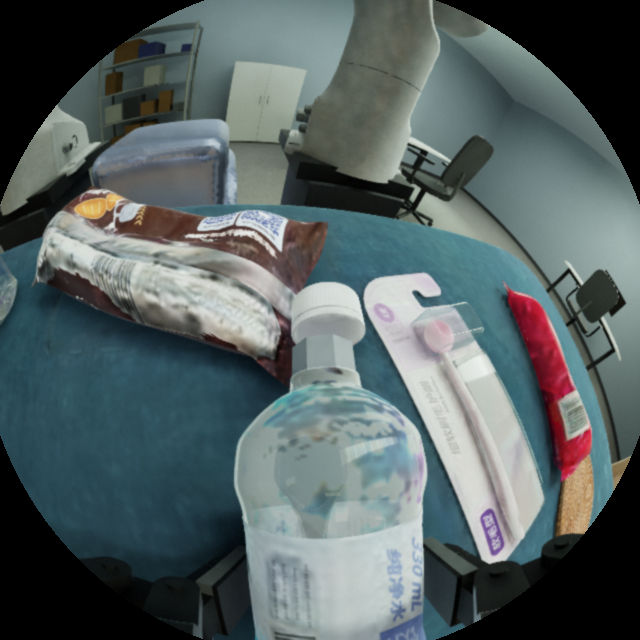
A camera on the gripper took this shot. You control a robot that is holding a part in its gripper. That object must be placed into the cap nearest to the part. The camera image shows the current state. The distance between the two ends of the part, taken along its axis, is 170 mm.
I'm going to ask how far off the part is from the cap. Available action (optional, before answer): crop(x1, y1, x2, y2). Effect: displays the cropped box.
crop(180, 270, 470, 560)
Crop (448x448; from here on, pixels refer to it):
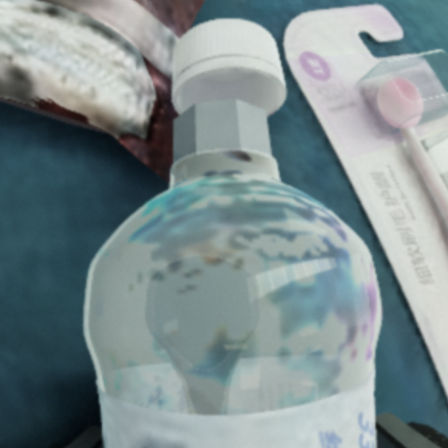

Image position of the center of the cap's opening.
(229, 101)

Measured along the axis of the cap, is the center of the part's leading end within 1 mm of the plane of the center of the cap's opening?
no

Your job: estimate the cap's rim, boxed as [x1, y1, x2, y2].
[177, 69, 281, 125]

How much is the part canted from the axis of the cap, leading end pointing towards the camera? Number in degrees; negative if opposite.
-1

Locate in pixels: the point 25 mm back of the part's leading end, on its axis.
(227, 218)

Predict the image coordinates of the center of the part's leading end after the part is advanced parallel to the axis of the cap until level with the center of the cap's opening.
(219, 105)

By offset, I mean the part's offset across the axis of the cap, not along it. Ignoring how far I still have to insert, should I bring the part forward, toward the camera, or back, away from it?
I should bring it forward.

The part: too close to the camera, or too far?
Too far

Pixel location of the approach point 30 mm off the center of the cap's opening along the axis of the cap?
(239, 213)

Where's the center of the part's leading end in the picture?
(221, 124)

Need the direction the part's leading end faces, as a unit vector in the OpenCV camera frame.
[-0.05, -0.81, 0.59]

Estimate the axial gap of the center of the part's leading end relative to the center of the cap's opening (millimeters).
5.8

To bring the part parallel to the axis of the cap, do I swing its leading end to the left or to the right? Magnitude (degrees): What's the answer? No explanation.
1 degree left
